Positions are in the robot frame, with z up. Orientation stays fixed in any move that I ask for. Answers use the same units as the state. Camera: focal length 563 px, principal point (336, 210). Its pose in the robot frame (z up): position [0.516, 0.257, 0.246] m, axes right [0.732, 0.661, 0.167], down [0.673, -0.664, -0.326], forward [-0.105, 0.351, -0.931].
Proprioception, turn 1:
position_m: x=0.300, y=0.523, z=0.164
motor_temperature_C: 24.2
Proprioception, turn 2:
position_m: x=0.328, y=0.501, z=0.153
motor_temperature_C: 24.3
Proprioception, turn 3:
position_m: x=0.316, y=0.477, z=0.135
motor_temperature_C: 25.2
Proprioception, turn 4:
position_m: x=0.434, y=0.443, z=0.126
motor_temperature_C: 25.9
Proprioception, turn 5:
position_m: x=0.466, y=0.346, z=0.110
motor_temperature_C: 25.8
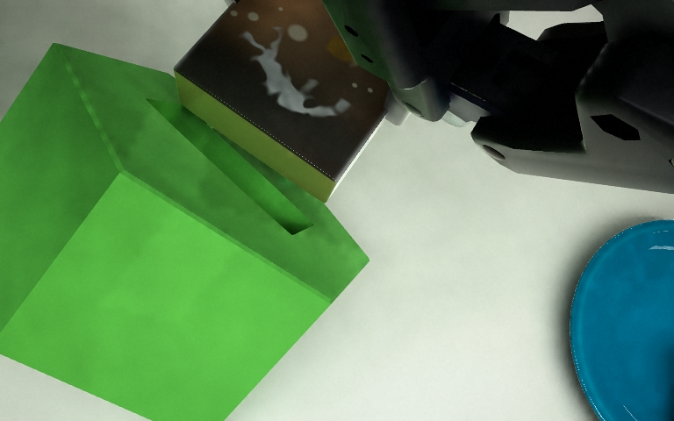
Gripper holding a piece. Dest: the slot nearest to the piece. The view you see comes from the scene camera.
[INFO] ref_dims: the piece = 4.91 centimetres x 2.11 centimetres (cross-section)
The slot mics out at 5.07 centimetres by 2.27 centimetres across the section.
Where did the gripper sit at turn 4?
x=0.434, y=0.443, z=0.126

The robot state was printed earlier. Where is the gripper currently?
x=0.466, y=0.346, z=0.110

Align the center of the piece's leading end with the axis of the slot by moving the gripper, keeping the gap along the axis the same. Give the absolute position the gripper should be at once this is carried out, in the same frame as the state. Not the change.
x=0.466, y=0.346, z=0.110
